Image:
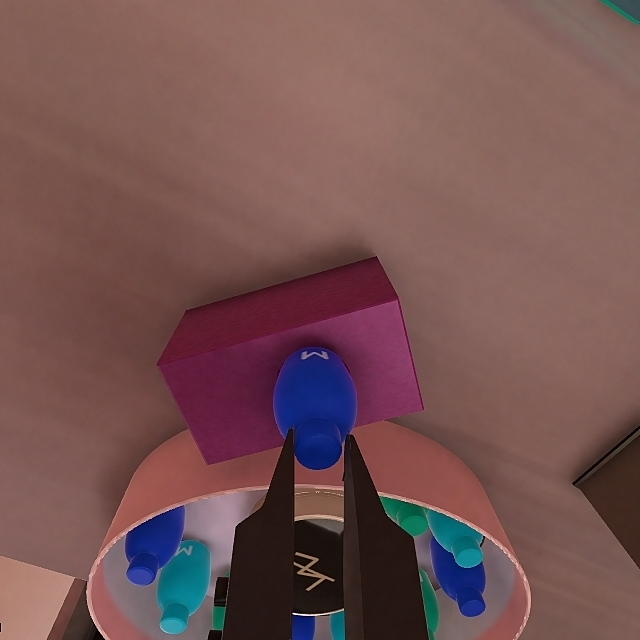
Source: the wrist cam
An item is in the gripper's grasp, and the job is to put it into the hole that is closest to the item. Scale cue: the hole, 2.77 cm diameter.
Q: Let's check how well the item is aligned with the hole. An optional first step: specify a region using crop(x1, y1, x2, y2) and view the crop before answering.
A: crop(180, 270, 390, 480)
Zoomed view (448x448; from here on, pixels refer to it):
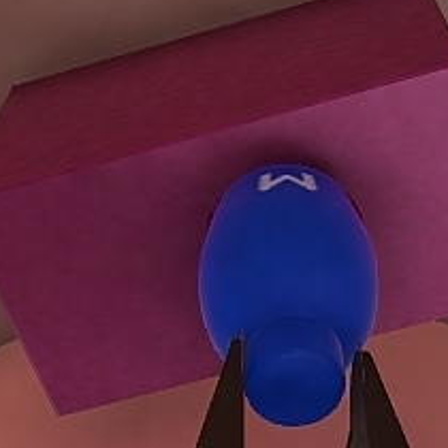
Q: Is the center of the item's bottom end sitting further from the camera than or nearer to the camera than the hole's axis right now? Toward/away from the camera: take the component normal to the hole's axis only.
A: nearer
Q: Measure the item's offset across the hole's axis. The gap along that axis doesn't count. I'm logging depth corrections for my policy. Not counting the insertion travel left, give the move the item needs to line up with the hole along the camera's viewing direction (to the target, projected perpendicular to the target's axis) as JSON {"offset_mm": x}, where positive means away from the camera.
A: {"offset_mm": 4.8}
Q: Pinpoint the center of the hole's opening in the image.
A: (285, 243)
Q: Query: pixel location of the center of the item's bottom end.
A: (284, 222)
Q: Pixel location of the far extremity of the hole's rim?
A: (289, 310)
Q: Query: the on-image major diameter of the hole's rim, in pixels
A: 164
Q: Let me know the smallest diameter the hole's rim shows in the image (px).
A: 139
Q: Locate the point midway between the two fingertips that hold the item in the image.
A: (293, 345)
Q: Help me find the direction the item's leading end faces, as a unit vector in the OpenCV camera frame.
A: [-0.05, -0.42, 0.90]
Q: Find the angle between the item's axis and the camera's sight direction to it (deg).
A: 32
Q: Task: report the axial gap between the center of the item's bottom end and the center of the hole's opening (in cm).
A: 0.12
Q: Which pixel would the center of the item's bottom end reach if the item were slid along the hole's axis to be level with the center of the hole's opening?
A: (284, 218)
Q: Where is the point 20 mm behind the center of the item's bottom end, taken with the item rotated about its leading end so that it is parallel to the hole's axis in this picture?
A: (288, 292)
